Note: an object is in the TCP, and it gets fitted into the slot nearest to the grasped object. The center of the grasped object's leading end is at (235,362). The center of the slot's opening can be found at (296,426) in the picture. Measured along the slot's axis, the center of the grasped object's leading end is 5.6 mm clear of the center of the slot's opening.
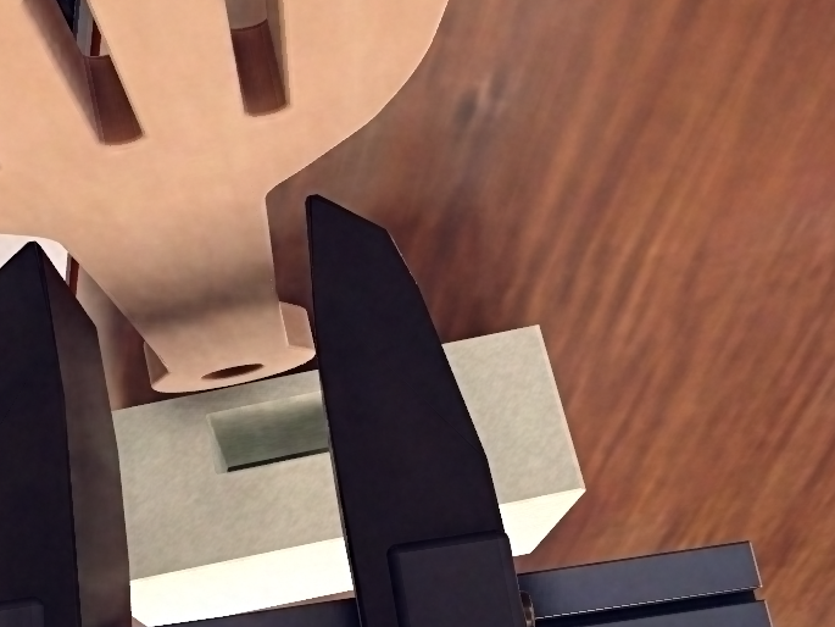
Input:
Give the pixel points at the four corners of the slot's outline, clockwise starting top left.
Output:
(204,414), (374,379), (388,439), (215,474)
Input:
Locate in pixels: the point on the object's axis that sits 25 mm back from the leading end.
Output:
(223,335)
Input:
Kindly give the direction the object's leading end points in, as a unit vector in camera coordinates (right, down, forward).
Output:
[0.03, 0.20, 0.98]
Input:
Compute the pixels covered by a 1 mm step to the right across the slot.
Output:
6.2
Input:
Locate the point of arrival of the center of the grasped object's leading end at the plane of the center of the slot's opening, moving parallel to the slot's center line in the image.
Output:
(238,372)
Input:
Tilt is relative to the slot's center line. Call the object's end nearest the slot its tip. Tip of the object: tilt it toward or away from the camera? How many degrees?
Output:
Toward, 9°
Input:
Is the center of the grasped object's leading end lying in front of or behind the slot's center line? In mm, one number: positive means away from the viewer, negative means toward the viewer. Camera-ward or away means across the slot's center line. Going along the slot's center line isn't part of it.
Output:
11
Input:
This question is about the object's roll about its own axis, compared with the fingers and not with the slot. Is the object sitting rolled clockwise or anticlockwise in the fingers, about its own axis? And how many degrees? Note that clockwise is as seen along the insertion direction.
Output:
4° anticlockwise
